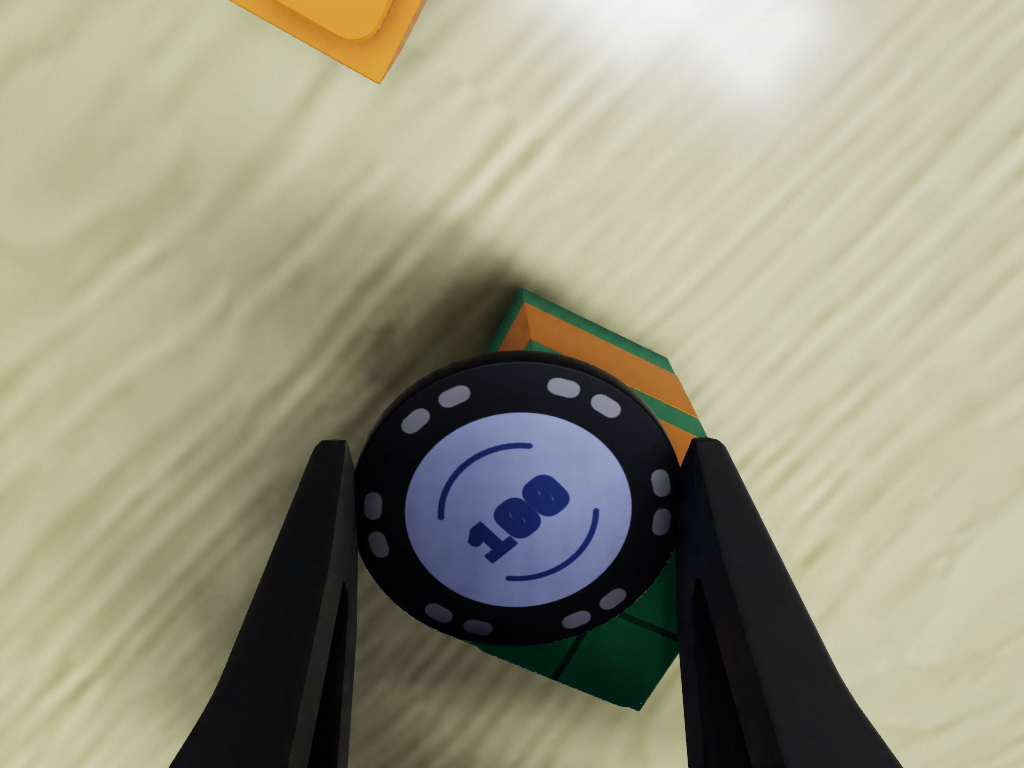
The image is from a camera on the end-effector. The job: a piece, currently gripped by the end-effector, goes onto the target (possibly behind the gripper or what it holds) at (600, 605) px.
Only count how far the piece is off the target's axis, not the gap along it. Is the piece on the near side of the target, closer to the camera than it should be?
Yes
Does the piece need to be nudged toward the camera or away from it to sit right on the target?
Away from it
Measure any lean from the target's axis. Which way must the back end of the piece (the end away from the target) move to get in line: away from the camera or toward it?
Toward it
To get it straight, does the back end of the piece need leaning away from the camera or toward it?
Toward the camera
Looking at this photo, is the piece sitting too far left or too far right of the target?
It's sitting too far left.
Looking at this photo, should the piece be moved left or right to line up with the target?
It should be moved right.
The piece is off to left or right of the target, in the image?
Left
